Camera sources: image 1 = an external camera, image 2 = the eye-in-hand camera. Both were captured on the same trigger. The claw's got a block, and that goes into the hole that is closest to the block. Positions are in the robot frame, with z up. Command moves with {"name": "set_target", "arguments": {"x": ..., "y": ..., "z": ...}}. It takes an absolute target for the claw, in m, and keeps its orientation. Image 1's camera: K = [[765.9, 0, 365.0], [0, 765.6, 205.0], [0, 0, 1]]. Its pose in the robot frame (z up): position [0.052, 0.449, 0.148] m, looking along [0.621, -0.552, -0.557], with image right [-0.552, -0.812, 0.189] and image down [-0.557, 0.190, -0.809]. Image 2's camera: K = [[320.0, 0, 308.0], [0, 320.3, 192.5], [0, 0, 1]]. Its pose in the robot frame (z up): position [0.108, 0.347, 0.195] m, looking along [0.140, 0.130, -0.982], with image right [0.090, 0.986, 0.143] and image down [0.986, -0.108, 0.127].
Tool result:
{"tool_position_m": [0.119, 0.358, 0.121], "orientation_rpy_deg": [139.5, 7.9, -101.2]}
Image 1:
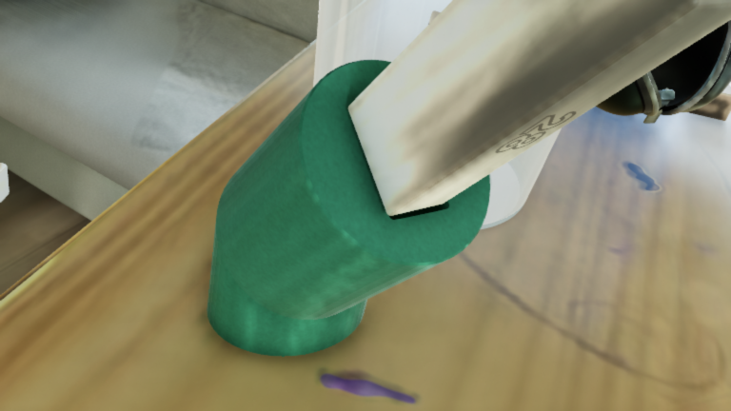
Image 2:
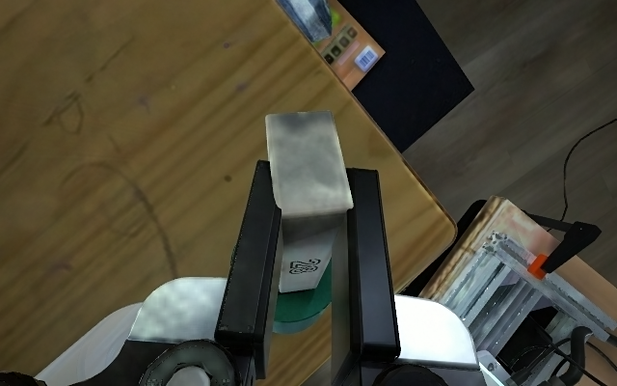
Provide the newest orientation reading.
[139.5, 7.9, -101.2]
